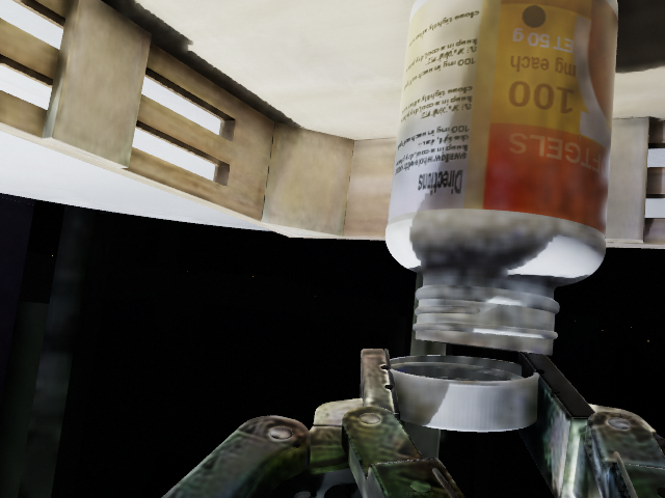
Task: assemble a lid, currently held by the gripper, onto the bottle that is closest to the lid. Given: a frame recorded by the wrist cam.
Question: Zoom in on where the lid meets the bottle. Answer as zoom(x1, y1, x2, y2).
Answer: zoom(340, 178, 660, 498)
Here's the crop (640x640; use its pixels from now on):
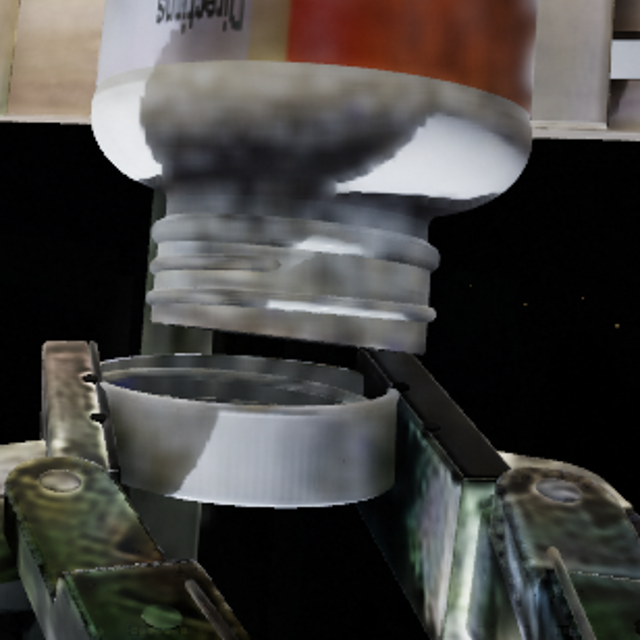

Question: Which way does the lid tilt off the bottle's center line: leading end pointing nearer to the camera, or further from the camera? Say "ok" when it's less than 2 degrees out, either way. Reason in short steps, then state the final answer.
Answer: If it were straight, the lid would be seen about 91° from end-on
It's seen about 99° from end-on
Its tail end leans 99 - 91 = 8° further from the camera, so its leading end points nearer to the camera
Answer: Nearer

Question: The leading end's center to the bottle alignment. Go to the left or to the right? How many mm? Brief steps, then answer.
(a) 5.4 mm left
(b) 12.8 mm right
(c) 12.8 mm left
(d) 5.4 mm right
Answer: Leading end at [237, 377], bottle at [283, 338]
Gap along the axis ≈ 5.8 mm
Pushed straight on, it lands at [241, 333]
Its miss has a component of 42.7 px to the left
Scale that way ≈ 7.86 px/mm
Offset = 42.7 / 7.86 = 5.4 mm
Answer: d

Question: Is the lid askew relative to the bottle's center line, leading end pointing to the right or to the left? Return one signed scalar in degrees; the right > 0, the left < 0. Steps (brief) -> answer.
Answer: Leading end at [237, 377]
10 mm back along its center line: [236, 454]
If it were straight, that would be at [230, 455]
The difference has a component of 5.2 px to the right
At about 7.89 px/mm, that's 5.2 / 7.89 = 0.7 mm
Its tail end leans asin(0.7 / 10) = 4° that way, so its leading end points to the left
Answer: -4

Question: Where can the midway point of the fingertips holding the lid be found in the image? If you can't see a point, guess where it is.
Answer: [219, 412]

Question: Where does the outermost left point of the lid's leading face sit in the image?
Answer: [86, 367]

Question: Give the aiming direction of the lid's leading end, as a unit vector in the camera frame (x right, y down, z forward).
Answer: [0.02, -1.00, 0.03]

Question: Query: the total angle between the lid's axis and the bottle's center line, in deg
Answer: 9 degrees
